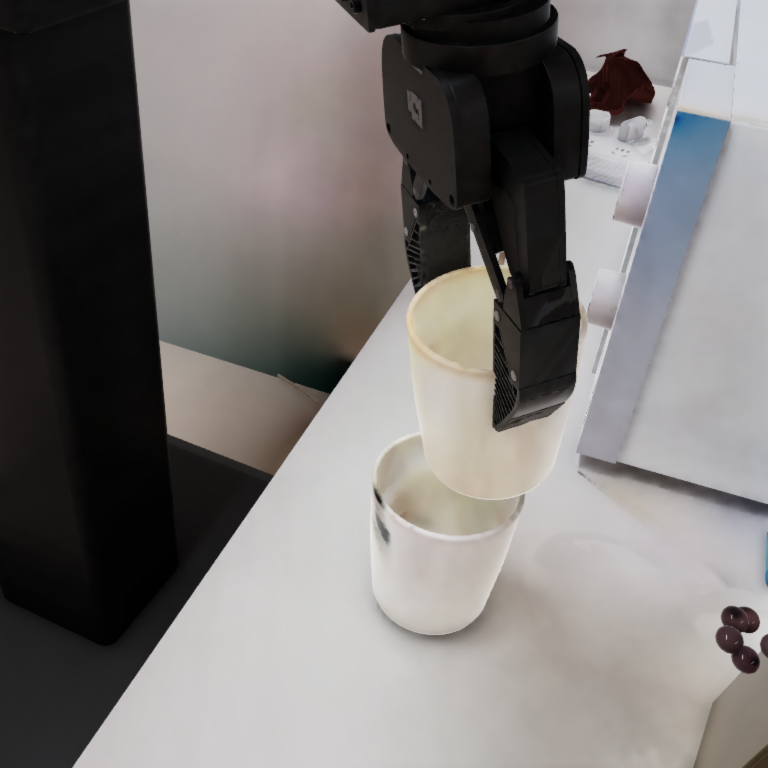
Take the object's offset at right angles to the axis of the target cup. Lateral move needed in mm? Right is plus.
-18.2 mm
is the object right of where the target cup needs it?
yes
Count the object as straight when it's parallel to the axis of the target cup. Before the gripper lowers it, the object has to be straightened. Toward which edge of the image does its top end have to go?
Right
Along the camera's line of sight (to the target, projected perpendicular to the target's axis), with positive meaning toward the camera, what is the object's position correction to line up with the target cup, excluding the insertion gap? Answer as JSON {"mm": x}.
{"mm": 7.5}
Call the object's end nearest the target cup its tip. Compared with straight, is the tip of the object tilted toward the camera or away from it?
The tip is tilted 5° away from the camera.
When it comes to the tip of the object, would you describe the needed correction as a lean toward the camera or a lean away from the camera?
Toward
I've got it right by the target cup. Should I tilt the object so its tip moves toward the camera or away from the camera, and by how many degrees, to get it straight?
Tip toward the camera, 5°
